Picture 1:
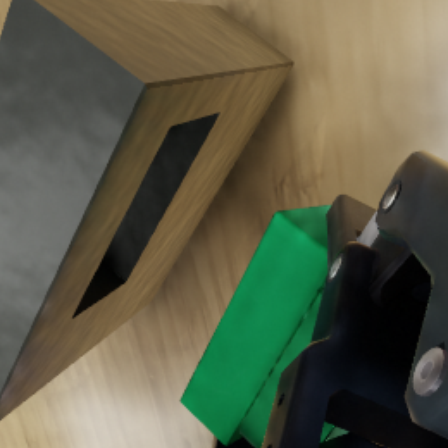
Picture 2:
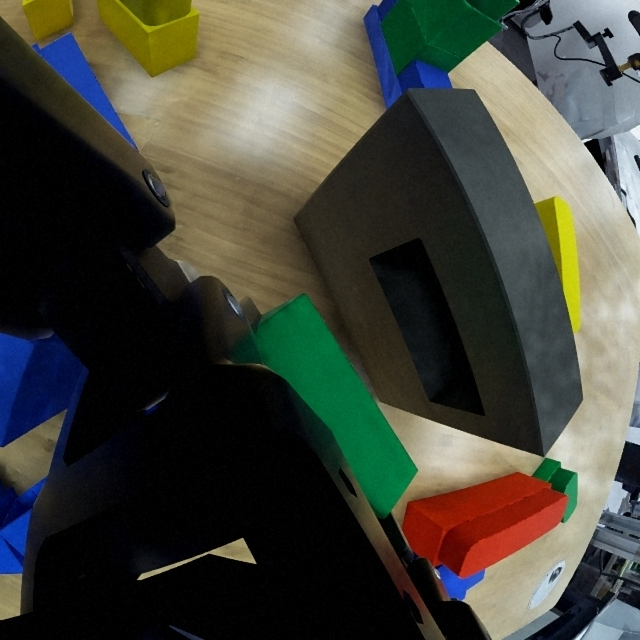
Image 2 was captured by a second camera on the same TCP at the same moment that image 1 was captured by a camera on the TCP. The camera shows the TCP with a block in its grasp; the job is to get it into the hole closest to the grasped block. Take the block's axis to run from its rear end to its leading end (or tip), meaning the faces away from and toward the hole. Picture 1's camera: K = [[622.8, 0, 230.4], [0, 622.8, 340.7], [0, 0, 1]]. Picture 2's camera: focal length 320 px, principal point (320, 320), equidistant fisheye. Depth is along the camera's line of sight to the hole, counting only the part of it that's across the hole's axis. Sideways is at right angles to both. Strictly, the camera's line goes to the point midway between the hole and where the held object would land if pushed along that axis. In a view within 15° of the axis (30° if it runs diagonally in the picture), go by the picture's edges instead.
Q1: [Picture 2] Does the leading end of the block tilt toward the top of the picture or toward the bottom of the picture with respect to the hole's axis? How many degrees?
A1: Up, 13°

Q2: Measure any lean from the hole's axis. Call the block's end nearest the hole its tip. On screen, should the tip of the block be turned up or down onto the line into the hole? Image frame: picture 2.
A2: down

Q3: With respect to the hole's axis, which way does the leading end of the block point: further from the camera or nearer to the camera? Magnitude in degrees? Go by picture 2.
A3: Further, 15°

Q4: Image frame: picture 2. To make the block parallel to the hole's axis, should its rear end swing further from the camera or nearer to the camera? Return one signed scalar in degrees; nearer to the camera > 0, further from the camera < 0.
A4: -15

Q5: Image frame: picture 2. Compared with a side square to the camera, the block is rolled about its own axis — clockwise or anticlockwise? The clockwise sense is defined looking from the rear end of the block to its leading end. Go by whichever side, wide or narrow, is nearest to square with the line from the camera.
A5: Clockwise

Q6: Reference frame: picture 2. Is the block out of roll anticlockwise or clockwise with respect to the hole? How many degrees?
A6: Anticlockwise, 1°
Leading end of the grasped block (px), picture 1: (256, 305)
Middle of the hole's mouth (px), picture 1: (144, 218)
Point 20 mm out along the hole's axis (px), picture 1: (201, 261)
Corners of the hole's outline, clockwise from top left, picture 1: (170, 126), (221, 111), (126, 282), (70, 320)
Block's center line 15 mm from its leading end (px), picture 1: (296, 339)
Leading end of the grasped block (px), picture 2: (335, 396)
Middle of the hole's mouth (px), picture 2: (427, 334)
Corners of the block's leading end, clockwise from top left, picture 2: (253, 319), (305, 291), (419, 471), (353, 460)
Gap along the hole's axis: 39.5 mm
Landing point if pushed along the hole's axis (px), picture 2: (428, 334)
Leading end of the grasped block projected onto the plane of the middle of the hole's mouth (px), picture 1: (143, 218)
